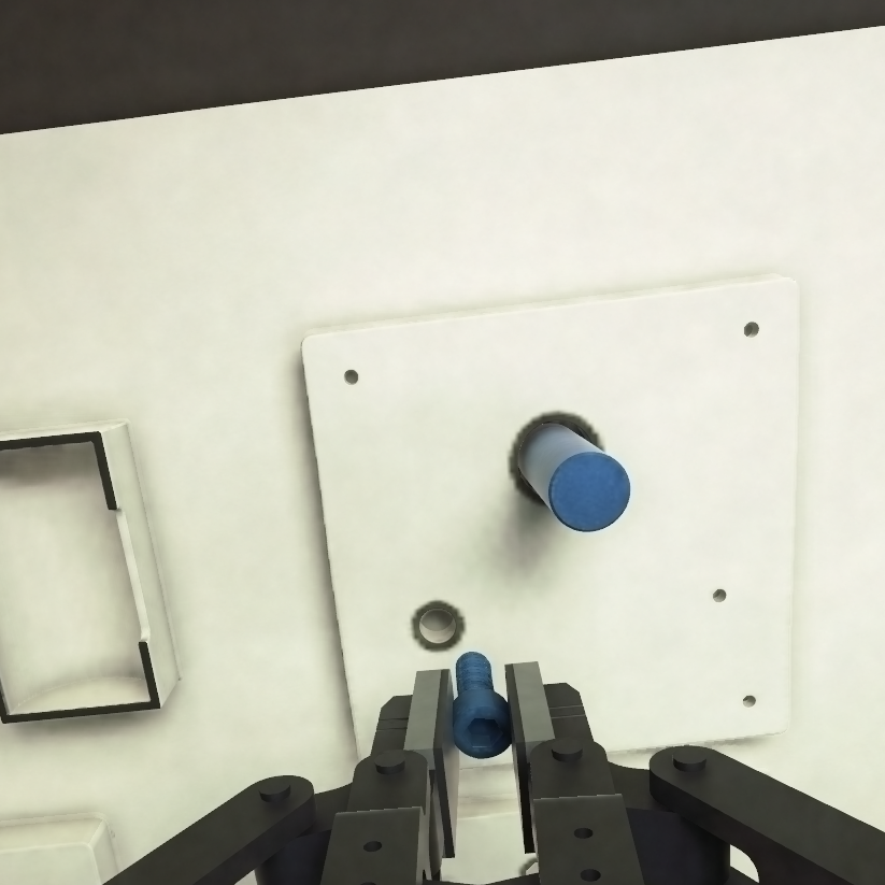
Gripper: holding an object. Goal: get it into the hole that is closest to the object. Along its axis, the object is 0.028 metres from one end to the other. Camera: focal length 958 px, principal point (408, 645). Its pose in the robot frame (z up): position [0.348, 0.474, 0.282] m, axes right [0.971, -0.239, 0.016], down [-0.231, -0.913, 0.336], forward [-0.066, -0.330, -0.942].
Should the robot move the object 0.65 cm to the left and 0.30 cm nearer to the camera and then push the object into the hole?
Not yet. Tilt the object's rear end 7 deg nearer to the camera, pivoting on its leading end. Then make that move, and slide it straight in.

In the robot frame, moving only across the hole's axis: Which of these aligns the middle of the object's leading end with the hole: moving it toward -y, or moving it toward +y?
+y

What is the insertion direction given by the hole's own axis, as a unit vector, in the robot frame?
[0.00, 0.00, -1.00]

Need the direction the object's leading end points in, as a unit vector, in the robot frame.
[0.03, 0.12, -0.99]
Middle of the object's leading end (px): (473, 666)
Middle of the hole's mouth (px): (437, 626)
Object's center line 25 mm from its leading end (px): (482, 726)
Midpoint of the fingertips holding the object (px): (481, 723)
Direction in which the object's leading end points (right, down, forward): [-0.01, -0.45, 0.89]
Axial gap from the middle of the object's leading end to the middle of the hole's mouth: 2.32 cm
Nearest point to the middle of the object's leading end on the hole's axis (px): (442, 659)
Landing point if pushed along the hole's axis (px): (465, 633)
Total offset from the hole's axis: 0.71 cm
